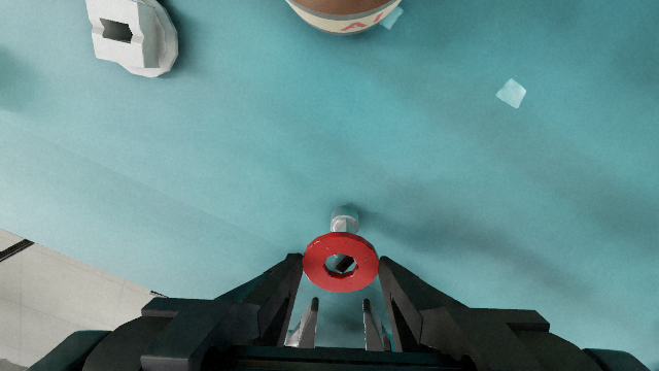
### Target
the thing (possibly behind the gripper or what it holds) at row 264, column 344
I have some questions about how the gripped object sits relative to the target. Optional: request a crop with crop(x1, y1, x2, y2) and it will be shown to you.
crop(260, 210, 380, 330)
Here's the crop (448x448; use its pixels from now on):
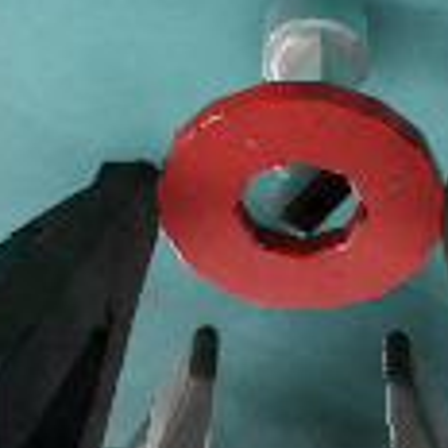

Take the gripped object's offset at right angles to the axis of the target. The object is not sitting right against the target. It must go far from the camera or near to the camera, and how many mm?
Far from the camera, by 7 mm.

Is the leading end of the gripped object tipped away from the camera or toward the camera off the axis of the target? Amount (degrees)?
4° toward

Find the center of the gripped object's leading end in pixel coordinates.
(300, 188)

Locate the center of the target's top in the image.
(315, 202)

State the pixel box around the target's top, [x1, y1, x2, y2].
[272, 165, 359, 238]

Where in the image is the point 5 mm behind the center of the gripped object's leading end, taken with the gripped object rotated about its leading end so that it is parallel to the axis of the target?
(299, 211)

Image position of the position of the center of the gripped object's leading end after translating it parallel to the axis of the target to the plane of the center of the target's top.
(300, 167)

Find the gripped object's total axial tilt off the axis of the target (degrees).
4
